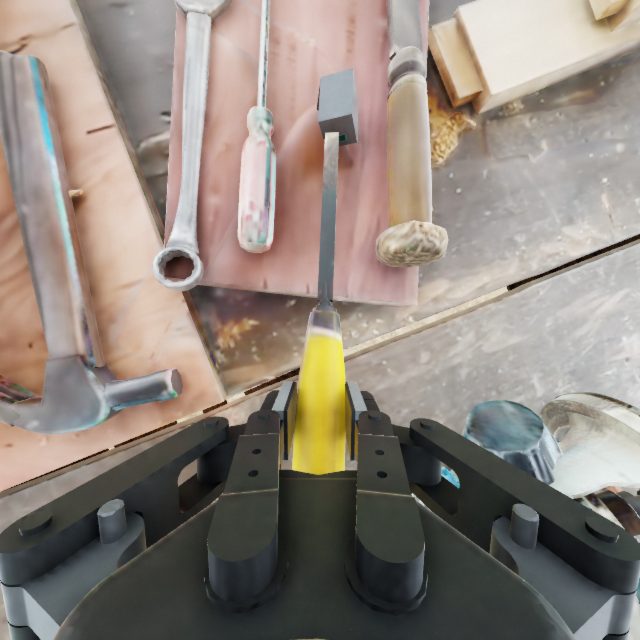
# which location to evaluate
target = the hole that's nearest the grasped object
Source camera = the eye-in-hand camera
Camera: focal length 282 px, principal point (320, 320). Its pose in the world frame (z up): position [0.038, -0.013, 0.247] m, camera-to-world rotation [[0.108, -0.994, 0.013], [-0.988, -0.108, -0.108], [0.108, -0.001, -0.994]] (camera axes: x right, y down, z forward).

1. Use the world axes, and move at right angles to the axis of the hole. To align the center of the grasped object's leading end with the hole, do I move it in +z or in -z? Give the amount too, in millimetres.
-z, 7.0 mm
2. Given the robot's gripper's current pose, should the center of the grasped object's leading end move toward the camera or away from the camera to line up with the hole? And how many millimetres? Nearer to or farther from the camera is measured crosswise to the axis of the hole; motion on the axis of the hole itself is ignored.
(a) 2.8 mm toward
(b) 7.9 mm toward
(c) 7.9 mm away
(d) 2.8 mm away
c
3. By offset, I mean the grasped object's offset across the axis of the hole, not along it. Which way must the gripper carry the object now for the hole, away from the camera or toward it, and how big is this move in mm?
Away from the camera, 7.9 mm.
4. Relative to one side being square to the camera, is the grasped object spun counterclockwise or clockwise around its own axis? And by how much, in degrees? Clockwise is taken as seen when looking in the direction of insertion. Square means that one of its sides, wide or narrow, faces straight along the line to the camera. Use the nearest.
Counterclockwise, 5.3°
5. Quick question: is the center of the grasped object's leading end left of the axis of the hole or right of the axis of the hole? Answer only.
Left
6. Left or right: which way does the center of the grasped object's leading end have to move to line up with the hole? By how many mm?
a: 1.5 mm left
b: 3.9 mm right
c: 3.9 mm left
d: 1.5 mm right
b
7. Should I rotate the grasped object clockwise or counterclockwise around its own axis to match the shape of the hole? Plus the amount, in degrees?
Counterclockwise, 10.8°
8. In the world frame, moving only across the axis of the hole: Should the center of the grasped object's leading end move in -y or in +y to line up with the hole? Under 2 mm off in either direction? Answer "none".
-y
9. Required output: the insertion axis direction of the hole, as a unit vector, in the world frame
[0.96, 0.03, -0.27]
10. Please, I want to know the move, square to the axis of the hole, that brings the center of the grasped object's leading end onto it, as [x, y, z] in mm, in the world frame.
[-1.8, -5.0, -7.0]
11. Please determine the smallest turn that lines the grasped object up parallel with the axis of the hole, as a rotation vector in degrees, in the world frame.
[0, 5, -1]
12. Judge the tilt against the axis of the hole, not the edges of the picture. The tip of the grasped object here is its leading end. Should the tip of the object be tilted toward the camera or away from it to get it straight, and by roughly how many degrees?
Away from the camera, 5.4°
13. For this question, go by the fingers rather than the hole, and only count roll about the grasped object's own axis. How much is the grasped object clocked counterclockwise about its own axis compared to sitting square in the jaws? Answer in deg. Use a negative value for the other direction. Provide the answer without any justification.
5.4
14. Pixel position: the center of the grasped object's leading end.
(332, 132)
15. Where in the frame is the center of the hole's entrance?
(337, 139)
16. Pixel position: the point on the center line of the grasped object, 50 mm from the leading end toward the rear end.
(329, 205)
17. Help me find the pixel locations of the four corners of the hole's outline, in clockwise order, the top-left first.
(329, 138), (344, 134), (345, 140), (331, 143)
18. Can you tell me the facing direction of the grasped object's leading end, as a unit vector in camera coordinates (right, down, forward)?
[0.04, -0.98, 0.18]
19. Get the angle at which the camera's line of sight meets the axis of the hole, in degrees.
41.3°
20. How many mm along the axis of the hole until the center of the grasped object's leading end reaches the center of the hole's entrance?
4.1 mm
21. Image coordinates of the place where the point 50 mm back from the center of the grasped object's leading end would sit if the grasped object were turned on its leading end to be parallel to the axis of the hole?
(328, 200)
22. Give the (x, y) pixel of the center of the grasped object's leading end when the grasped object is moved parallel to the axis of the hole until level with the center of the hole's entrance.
(332, 127)
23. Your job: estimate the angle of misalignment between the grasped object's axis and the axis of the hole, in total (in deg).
5.4°
